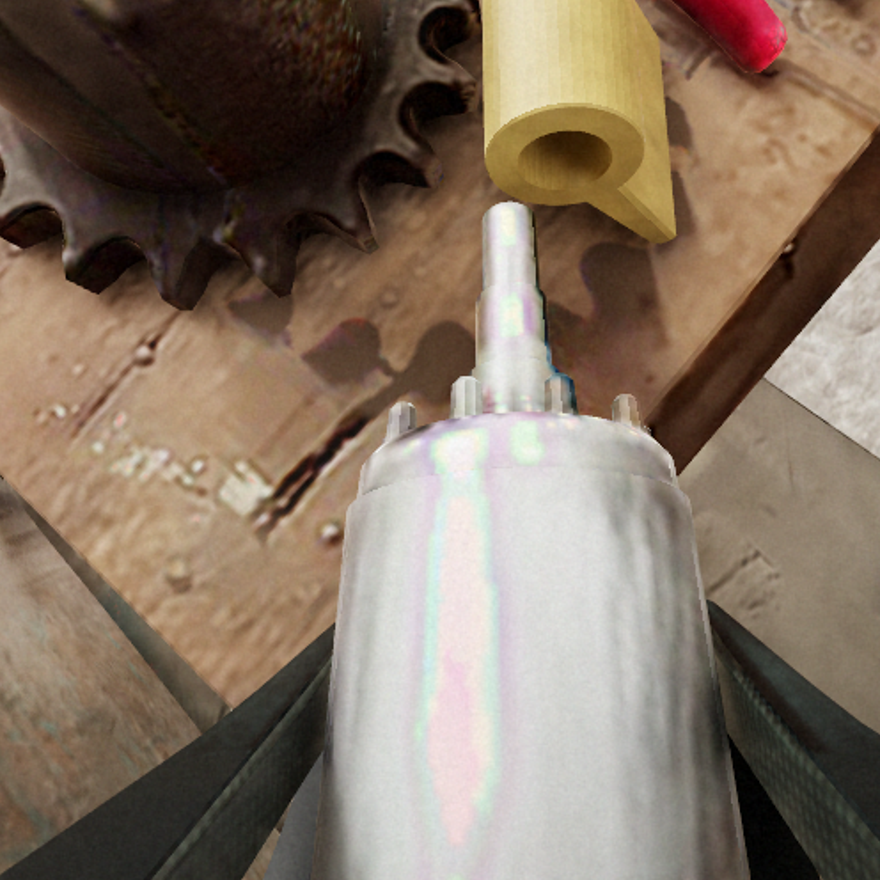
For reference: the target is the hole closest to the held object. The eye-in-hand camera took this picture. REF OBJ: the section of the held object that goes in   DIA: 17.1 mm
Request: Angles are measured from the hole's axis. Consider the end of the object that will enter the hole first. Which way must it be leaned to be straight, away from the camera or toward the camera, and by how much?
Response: Toward the camera, 13°
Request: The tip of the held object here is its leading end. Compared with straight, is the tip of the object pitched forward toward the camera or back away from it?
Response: The tip is pitched back away from the camera.
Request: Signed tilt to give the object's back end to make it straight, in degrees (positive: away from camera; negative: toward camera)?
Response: +13°
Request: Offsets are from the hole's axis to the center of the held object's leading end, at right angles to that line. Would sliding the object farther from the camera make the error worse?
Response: Yes
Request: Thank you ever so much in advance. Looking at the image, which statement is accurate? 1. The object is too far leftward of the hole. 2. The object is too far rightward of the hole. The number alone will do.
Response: 1
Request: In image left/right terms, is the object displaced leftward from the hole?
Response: Yes
